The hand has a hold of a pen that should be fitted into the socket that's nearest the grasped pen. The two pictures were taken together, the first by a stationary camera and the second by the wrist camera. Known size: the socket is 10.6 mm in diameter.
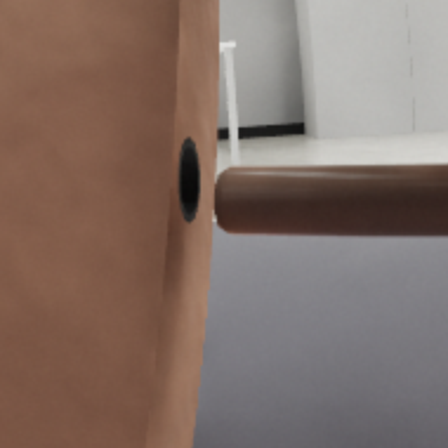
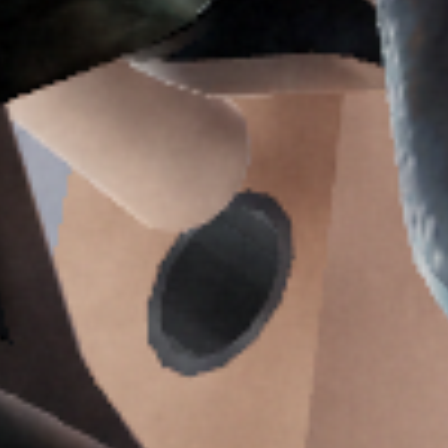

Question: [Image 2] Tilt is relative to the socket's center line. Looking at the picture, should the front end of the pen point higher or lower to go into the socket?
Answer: higher
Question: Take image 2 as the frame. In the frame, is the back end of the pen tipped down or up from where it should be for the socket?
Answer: up
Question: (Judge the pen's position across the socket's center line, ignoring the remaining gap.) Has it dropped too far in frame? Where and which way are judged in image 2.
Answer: No
